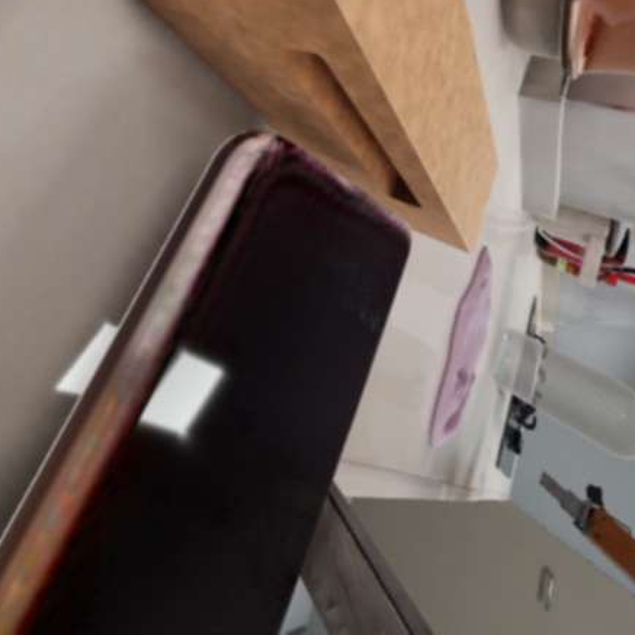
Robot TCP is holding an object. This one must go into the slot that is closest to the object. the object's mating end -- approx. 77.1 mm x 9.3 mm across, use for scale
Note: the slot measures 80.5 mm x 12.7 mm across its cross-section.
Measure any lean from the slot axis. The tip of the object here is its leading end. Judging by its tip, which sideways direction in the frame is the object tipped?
Left

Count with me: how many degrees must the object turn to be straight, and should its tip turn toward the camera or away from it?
5.5 degrees, away from the camera.

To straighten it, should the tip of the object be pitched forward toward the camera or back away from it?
The tip should be pitched back away from the camera.

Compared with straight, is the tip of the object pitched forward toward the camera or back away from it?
The tip is pitched forward toward the camera.
